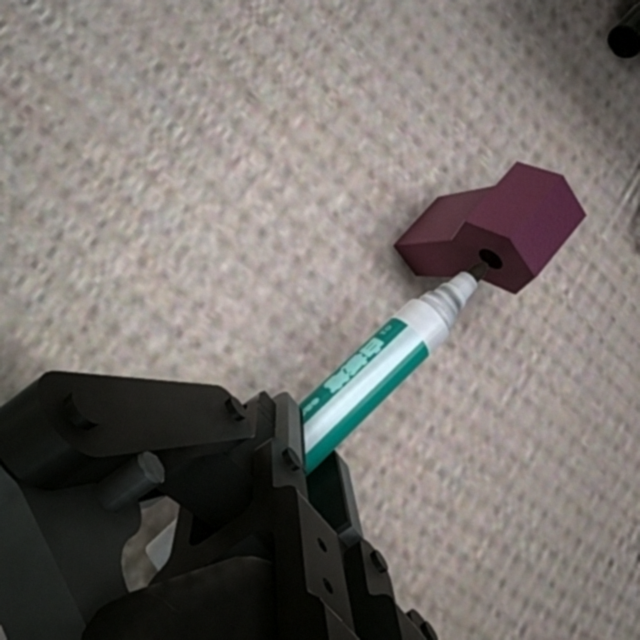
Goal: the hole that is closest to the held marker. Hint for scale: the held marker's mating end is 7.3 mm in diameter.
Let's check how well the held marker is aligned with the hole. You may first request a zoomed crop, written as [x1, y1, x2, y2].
[410, 220, 520, 330]
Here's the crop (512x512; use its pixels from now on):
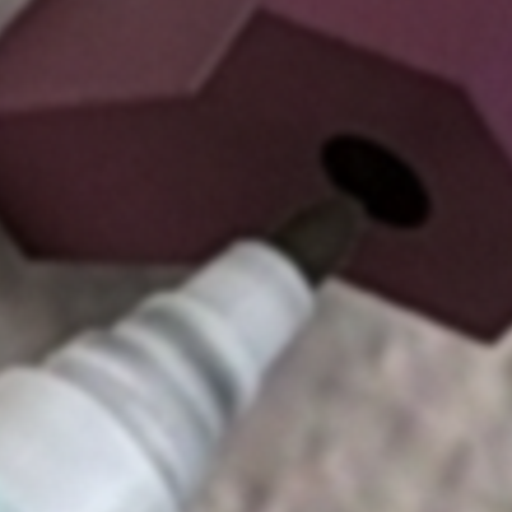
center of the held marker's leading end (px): (353, 203)
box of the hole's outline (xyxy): [320, 134, 430, 228]
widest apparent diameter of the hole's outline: 128 px
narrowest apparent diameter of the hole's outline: 66 px
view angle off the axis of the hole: 59.7°
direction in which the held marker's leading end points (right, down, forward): [0.72, -0.64, 0.27]
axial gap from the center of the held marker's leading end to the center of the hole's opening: 2.7 mm
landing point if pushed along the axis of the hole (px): (376, 177)
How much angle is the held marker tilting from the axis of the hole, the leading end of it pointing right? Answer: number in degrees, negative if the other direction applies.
5.1
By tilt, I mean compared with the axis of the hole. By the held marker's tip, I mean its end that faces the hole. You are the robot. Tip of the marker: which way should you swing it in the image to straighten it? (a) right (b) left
b
